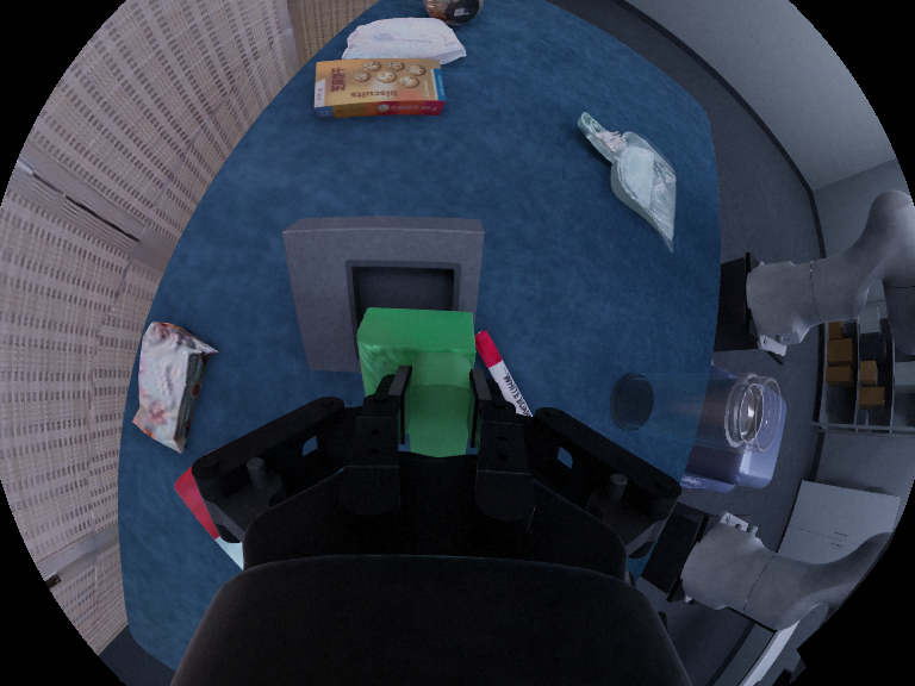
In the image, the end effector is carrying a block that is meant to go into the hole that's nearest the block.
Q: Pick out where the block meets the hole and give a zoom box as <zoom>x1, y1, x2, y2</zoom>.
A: <zoom>280, 200, 540, 460</zoom>
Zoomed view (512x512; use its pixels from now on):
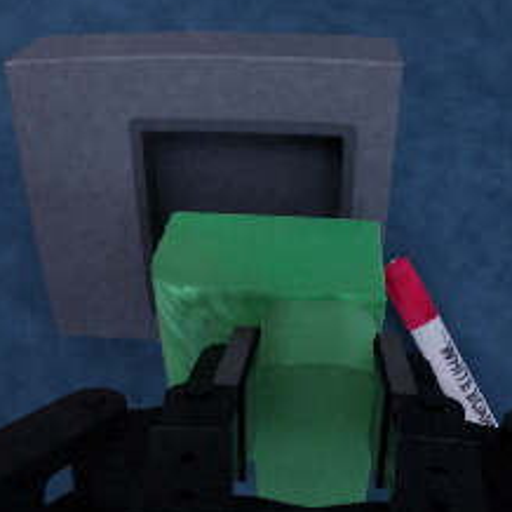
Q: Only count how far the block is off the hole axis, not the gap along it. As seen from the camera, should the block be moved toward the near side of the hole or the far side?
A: near
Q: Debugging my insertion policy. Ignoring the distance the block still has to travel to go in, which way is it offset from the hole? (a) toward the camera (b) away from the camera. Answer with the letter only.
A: b
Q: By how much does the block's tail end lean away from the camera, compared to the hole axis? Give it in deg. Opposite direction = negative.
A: 0.3
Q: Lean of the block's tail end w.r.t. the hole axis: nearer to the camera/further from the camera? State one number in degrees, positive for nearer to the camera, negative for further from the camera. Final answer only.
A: -0.3
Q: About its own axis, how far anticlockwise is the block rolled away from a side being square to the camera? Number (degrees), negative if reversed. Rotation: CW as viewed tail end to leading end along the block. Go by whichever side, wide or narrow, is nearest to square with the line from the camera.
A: 6.0
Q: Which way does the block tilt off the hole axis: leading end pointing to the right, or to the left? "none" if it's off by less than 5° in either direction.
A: none
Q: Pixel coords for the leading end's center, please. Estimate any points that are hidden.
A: (274, 303)
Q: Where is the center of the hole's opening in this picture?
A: (242, 227)
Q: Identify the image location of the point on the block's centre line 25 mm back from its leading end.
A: (267, 358)
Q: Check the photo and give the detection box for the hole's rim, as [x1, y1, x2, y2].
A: [140, 130, 344, 312]
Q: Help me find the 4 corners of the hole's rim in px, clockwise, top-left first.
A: (140, 130), (344, 135), (333, 312), (159, 305)
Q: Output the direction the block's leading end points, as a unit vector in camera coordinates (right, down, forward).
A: [-0.01, -0.58, 0.81]
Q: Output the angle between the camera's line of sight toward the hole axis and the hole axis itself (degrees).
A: 31.4°
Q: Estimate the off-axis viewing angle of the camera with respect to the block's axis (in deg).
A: 37.9°
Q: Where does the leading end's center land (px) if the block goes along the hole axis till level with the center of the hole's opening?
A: (278, 264)
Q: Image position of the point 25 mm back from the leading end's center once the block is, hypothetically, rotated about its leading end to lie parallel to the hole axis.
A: (268, 357)
